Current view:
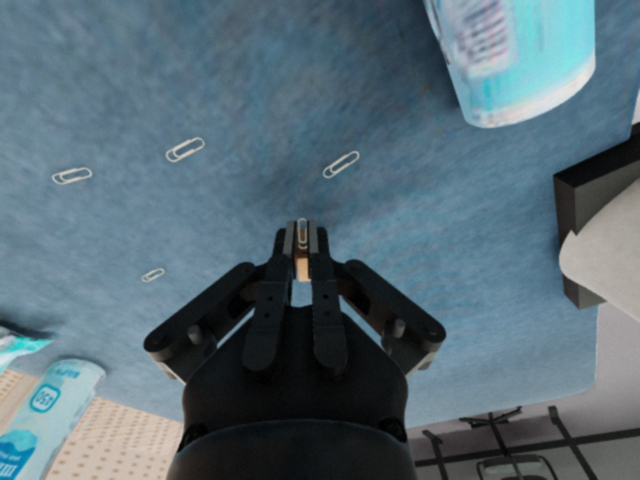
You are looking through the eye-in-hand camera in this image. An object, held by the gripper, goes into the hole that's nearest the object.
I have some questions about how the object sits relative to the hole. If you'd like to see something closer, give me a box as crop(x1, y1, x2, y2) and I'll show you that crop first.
crop(270, 190, 370, 290)
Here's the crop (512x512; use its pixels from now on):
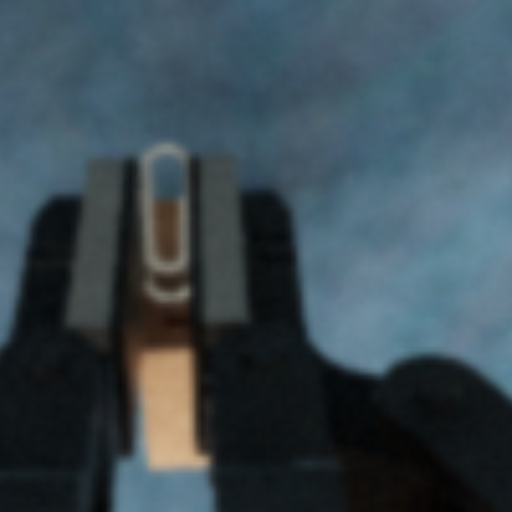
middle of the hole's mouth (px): (192, 320)
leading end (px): (171, 300)
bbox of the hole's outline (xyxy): [162, 314, 222, 327]
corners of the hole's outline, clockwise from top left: (162, 316), (222, 314), (222, 324), (162, 327)
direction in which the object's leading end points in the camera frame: [0.00, 0.75, 0.66]
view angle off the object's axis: 47 degrees
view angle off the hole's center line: 48 degrees
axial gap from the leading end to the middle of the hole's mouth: 0 mm
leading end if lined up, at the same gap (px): (192, 319)
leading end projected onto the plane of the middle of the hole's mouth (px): (171, 301)

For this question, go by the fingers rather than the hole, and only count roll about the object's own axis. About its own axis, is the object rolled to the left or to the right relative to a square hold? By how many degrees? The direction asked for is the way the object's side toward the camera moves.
Unclear from this view: somewhere between 17 degrees left and 16 degrees right. A closer look or another angle would help.

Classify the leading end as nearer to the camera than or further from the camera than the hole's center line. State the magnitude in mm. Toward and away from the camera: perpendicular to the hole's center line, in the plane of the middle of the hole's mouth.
5 mm further

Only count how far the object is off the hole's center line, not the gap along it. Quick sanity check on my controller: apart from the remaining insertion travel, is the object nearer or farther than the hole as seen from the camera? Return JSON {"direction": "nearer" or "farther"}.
{"direction": "farther"}

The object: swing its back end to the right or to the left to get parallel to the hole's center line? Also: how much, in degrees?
1 degree left

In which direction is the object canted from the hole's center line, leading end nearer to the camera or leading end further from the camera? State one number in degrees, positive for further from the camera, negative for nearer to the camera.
2

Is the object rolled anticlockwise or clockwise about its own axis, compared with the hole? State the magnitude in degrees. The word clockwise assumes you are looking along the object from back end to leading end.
Can't tell exactly from this view: somewhere between 20 degrees clockwise and 14 degrees anticlockwise. I'd look again from closer, or from another side.
